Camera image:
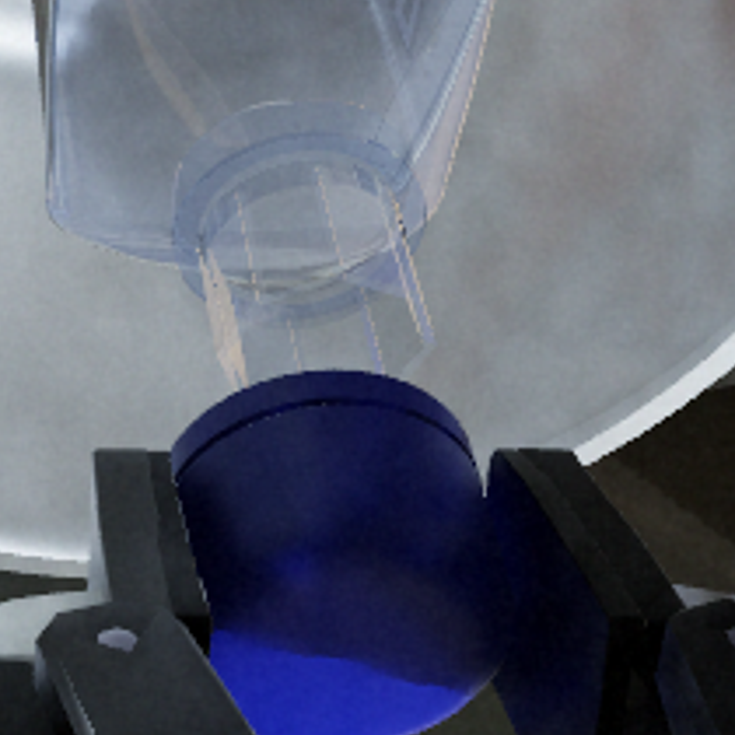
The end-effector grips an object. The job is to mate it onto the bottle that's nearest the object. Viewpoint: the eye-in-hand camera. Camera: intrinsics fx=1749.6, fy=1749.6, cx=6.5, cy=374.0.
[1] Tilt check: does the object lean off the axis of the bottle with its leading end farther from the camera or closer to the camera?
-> farther

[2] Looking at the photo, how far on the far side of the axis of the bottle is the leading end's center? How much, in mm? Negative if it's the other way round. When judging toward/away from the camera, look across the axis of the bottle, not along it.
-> -16.7

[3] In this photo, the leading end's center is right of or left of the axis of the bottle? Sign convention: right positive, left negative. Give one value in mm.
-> -4.5

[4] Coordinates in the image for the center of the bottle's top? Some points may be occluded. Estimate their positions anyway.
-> (326, 350)

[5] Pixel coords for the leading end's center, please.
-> (314, 488)

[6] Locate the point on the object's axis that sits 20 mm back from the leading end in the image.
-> (345, 643)

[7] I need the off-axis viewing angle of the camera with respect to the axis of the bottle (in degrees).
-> 49°

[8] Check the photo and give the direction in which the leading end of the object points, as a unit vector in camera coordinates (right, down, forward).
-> [-0.01, -0.66, 0.76]

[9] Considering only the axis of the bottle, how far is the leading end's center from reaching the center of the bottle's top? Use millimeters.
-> 32.1 mm

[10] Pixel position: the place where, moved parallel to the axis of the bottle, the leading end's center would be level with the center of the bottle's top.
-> (266, 263)
